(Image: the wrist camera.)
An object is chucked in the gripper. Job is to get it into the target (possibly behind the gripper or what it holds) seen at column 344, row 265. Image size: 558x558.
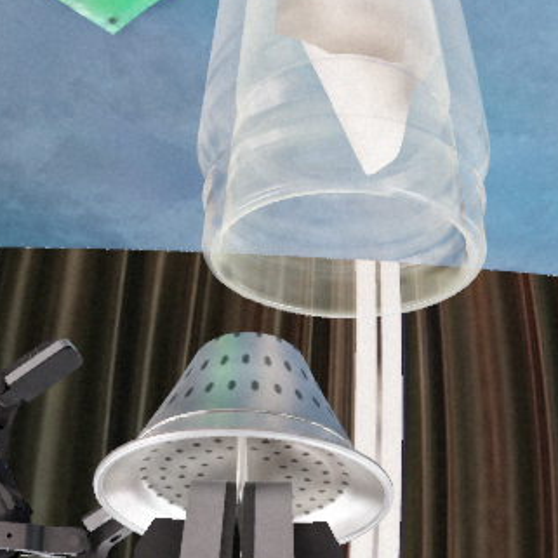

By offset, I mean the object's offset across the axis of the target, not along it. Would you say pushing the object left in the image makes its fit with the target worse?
Yes

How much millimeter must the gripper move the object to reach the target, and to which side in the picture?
17 mm to the right

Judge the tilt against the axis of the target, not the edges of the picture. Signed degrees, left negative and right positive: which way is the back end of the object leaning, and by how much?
+3.0°

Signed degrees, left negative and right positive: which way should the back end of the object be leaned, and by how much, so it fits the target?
-3.0°

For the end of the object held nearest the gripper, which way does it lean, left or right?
right

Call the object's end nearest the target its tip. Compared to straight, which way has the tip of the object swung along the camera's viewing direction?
Away from the camera

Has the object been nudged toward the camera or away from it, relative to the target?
Toward it

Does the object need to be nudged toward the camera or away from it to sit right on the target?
Away from it

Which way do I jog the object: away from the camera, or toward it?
away
